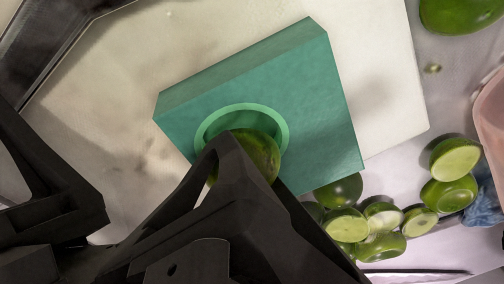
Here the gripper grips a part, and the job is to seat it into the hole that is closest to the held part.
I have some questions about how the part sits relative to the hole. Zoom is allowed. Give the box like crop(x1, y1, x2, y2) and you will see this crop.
crop(160, 80, 310, 230)
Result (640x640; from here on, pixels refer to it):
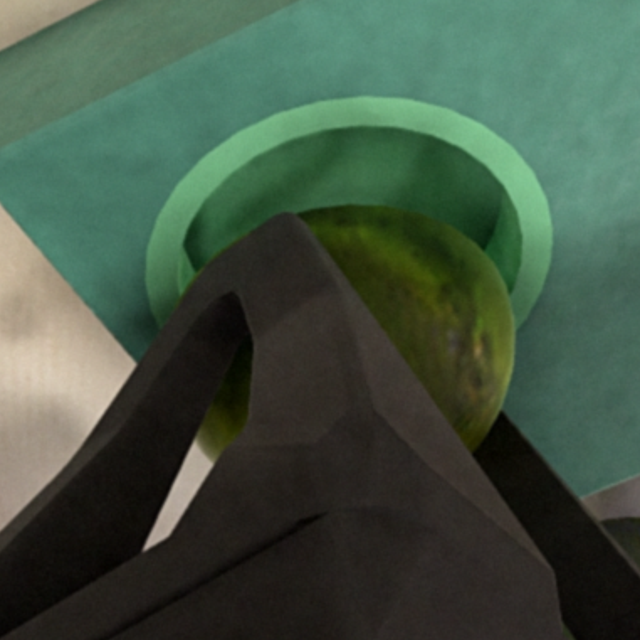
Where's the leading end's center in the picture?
[341, 342]
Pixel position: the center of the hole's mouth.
[352, 270]
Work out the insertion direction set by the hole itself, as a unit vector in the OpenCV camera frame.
[-0.13, -0.61, 0.78]
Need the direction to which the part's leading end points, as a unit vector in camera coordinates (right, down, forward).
[-0.13, -0.59, 0.79]
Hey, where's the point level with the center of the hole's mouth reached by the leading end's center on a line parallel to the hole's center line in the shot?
[335, 307]
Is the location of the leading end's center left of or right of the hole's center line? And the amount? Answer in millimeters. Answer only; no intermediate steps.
left, 3.0 mm
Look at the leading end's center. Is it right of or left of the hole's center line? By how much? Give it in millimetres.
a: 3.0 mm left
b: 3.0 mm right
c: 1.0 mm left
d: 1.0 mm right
a
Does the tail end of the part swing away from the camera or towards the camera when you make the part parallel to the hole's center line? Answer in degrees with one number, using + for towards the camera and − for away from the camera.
-1
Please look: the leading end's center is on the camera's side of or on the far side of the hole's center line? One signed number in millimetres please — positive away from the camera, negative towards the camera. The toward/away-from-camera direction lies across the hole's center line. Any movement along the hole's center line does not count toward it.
5.9
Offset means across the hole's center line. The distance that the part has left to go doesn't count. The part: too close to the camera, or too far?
Too far
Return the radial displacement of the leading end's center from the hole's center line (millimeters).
6.6 mm
